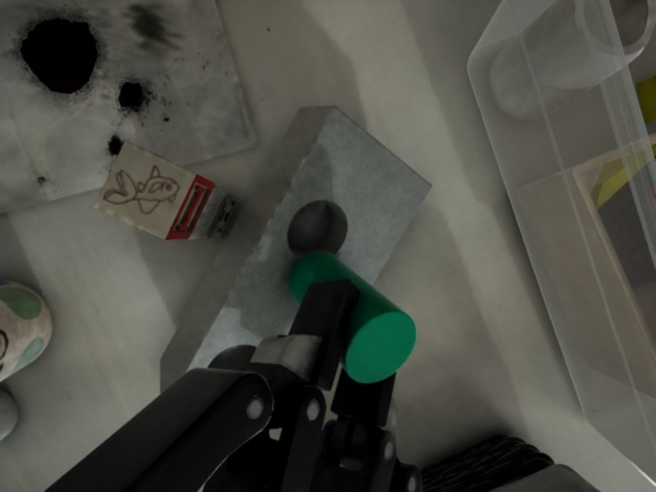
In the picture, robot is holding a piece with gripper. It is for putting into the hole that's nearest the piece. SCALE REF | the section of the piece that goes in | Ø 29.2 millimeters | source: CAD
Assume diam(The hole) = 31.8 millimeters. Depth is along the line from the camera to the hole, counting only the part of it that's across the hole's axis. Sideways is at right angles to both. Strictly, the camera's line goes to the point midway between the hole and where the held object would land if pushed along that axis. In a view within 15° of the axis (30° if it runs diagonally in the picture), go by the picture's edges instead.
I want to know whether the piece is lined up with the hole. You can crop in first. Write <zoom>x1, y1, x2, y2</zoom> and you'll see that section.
<zoom>210, 170, 460, 420</zoom>
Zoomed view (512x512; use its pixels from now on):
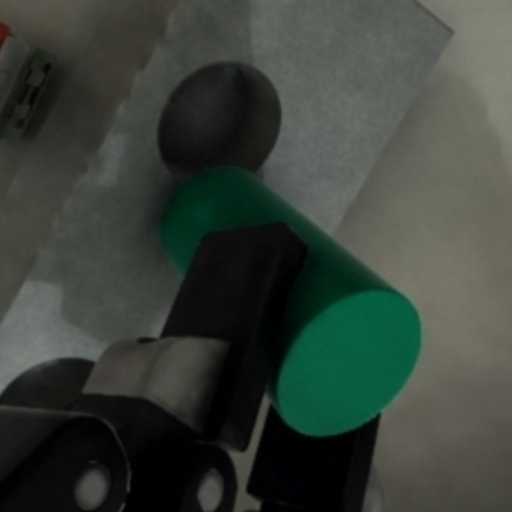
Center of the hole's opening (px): (221, 127)
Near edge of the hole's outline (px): (176, 84)
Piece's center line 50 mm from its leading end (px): (319, 337)
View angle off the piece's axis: 34 degrees
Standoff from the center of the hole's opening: 2 mm
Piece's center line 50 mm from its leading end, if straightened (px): (324, 333)
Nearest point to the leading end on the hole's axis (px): (225, 130)
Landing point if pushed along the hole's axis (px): (212, 217)
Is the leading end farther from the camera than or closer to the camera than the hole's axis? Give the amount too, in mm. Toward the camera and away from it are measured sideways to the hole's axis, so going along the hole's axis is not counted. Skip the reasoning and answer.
Farther, 15 mm
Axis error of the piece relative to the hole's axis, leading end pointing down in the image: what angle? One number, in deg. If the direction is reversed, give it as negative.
-1
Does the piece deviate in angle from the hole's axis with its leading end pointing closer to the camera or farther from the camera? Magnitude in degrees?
Farther, 1 degree
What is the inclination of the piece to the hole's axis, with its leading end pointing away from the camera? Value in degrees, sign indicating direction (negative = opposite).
1
